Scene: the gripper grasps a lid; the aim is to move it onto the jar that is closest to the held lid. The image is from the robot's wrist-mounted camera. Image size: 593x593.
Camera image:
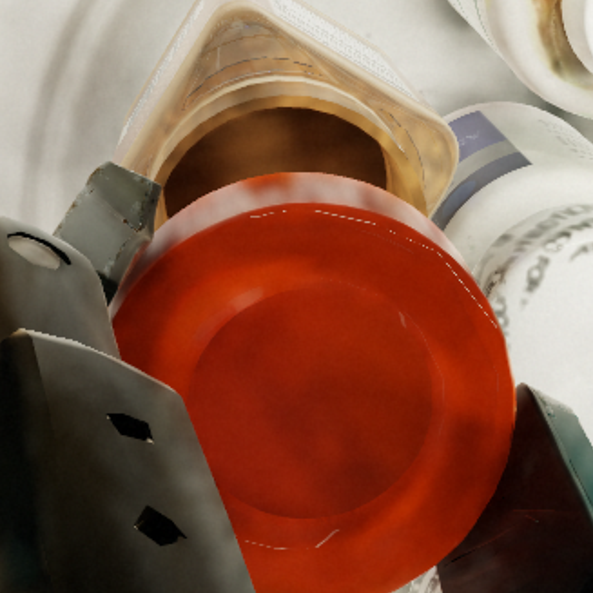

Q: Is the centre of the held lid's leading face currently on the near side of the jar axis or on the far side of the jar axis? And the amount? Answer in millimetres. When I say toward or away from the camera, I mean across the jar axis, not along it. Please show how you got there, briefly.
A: Leading end at (296, 366), jar at (285, 238)
Gap along the axis ≈ 21.6 mm
Pushed straight on, it lands at (287, 301)
Its miss has a component of 62.3 px to the far side
Scale that way ≈ 7.43 px/mm
Offset = 62.3 / 7.43 = 8.4 mm
So: Far side, 8.4 mm
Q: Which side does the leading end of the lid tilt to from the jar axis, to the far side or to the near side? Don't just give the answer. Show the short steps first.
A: If it were straight, the lid would be seen about 23° from end-on
It's seen about 19° from end-on
Its tail end leans 23 - 19 = 4° to the near side, so its leading end points to the far side
So: Far side
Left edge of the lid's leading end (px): (98, 395)
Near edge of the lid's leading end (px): (269, 172)
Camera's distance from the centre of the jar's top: 16.7 cm
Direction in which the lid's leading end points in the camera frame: [-0.06, -0.14, 0.99]
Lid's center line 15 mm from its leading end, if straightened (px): (303, 423)
